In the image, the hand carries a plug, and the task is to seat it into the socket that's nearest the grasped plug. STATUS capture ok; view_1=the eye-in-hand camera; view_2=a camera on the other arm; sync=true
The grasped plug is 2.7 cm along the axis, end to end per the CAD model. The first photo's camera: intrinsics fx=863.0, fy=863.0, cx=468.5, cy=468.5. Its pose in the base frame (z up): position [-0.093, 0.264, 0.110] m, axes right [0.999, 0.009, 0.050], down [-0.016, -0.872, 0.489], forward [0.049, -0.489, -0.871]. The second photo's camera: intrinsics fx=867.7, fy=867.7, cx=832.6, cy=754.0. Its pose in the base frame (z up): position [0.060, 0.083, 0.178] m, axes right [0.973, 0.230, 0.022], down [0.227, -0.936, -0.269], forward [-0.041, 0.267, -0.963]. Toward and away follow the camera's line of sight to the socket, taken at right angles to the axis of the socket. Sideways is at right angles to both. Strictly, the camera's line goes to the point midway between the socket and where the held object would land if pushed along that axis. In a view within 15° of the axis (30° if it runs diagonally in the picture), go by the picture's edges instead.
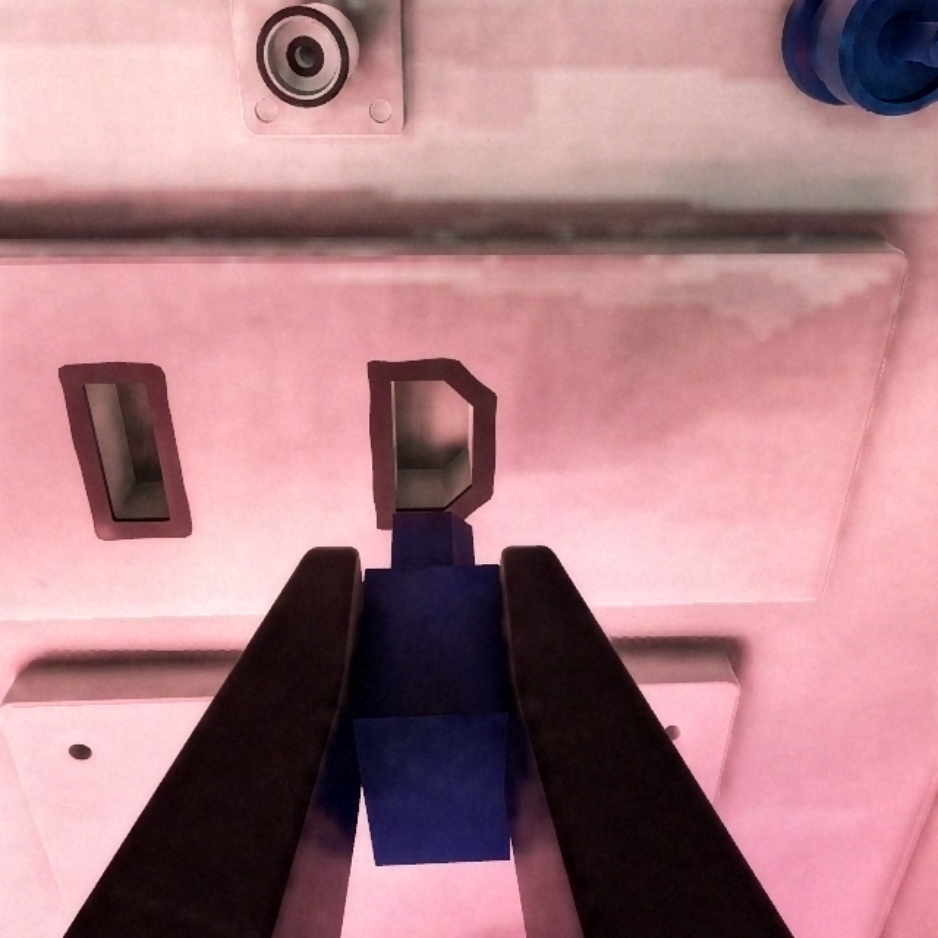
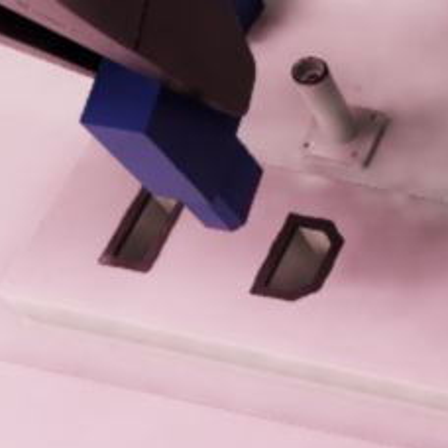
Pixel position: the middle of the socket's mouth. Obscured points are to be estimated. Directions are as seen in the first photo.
(433, 448)
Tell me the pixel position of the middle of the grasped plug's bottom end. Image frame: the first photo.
(435, 572)
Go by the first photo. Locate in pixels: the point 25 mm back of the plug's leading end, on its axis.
(437, 779)
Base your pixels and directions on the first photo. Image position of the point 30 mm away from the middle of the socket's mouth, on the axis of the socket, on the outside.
(437, 597)
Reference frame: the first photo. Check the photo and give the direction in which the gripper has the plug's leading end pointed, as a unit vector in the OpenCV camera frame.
[-0.04, -0.60, 0.80]
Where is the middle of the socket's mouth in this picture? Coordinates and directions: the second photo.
(300, 258)
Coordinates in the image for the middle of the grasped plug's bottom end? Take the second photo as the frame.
(236, 194)
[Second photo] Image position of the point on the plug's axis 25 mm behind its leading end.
(136, 83)
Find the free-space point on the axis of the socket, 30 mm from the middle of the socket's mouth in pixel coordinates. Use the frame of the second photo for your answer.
(213, 132)
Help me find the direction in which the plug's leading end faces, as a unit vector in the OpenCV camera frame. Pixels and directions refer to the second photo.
[0.02, 0.15, 0.99]
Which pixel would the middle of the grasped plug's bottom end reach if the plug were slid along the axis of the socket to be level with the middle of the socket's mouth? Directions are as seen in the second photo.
(292, 273)
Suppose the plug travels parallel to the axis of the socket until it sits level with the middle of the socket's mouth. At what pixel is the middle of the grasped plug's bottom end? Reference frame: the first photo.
(433, 478)
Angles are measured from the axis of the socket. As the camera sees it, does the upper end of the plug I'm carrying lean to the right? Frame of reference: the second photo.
No
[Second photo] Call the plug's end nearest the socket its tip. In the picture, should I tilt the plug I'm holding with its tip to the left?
Yes
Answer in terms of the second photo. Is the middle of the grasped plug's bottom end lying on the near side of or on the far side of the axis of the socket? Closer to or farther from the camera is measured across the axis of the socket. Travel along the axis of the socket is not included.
near side
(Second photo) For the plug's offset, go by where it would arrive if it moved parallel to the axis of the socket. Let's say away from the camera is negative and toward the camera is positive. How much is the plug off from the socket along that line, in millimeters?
+3 mm
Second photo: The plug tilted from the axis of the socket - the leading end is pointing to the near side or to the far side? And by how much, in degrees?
far side, 4°
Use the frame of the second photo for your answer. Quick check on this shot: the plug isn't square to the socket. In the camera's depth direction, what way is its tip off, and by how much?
Away from the camera, 4°
